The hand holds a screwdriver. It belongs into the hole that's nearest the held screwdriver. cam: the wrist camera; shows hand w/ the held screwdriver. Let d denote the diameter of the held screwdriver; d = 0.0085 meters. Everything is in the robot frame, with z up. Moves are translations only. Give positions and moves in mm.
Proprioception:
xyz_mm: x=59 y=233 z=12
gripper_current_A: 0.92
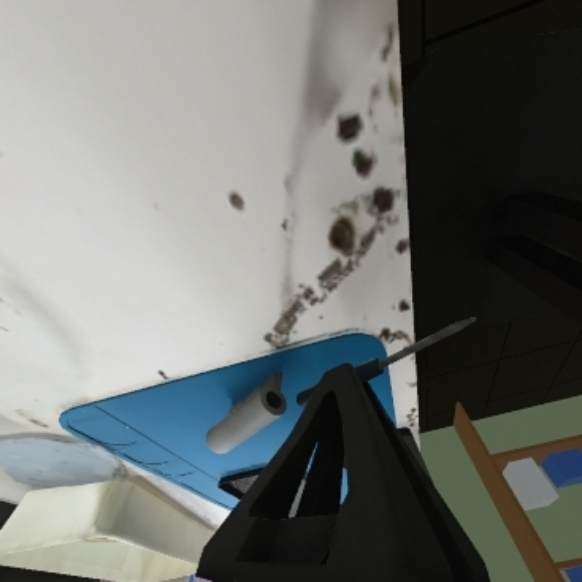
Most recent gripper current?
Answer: 0.92 A
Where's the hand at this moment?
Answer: x=59 y=233 z=12
